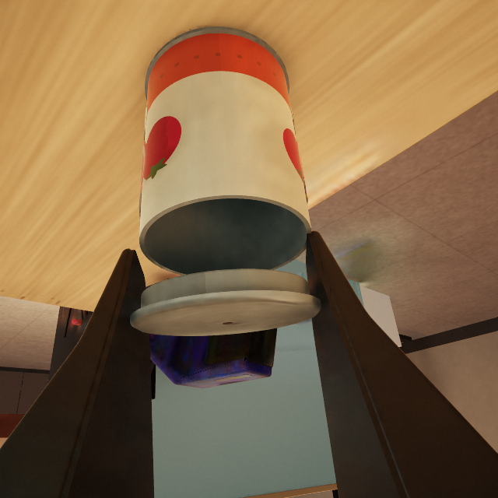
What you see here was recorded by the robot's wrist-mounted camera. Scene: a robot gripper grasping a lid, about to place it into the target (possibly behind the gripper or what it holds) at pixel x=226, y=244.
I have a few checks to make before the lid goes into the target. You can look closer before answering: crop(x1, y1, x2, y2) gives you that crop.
crop(100, 130, 390, 420)
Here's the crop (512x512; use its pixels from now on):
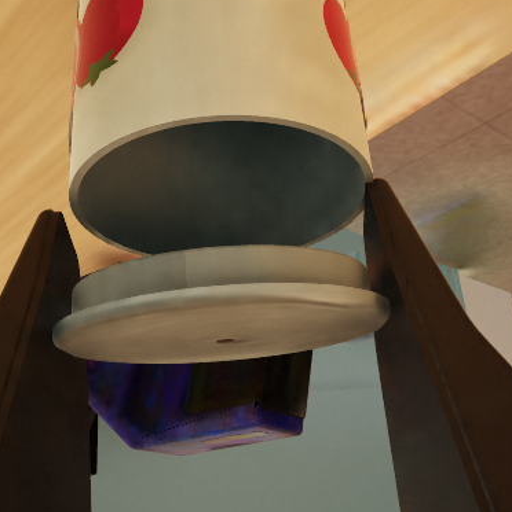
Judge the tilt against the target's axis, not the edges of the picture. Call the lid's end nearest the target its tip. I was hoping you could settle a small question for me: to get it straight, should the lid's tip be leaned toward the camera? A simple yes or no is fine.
No
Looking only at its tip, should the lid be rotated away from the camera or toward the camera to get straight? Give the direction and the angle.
Away from the camera, 8°
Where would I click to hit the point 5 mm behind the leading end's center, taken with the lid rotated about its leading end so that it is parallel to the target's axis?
(223, 321)
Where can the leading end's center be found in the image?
(222, 287)
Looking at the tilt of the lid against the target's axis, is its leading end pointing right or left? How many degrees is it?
left, 1 deg
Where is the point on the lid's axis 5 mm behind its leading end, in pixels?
(224, 322)
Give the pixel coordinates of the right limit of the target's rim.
(365, 194)
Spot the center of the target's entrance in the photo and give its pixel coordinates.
(223, 202)
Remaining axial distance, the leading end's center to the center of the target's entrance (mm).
12.5 mm
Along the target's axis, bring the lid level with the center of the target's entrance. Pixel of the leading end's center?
(217, 209)
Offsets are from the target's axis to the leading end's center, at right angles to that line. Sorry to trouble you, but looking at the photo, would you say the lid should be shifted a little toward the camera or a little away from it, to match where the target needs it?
toward
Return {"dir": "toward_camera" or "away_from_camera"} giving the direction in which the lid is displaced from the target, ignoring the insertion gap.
{"dir": "away_from_camera"}
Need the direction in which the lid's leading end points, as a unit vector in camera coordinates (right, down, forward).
[-0.09, -0.94, 0.33]
